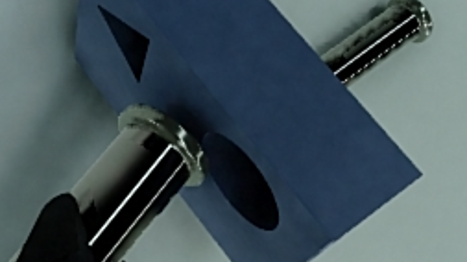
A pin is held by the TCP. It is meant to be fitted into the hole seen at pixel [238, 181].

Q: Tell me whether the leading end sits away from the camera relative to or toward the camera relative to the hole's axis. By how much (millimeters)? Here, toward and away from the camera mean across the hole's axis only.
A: away, 8.4 mm
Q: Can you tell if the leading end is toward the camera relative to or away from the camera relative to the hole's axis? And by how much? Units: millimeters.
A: away, 8.4 mm
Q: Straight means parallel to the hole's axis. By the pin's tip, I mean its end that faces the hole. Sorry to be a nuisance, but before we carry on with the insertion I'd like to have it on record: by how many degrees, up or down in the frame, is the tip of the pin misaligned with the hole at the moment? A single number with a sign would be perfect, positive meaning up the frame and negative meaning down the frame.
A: +16°
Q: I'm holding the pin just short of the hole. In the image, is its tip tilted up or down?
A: Up
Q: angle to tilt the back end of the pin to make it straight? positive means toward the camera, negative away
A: -4°
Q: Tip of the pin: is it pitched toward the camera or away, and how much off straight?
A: Away, 4°
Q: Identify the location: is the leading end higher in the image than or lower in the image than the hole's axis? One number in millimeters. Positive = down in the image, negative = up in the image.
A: -17.7
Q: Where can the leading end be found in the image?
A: x=168, y=139
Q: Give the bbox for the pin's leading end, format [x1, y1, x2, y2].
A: [126, 101, 211, 176]
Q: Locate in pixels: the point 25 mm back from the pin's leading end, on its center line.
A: x=104, y=215
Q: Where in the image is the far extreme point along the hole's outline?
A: x=220, y=191
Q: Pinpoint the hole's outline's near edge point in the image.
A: x=259, y=171
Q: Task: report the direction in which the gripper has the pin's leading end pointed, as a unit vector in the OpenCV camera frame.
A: [0.62, -0.70, 0.36]
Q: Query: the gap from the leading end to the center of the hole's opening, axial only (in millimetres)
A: 5.6 mm
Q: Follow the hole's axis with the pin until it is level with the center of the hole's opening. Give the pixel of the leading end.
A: x=186, y=127
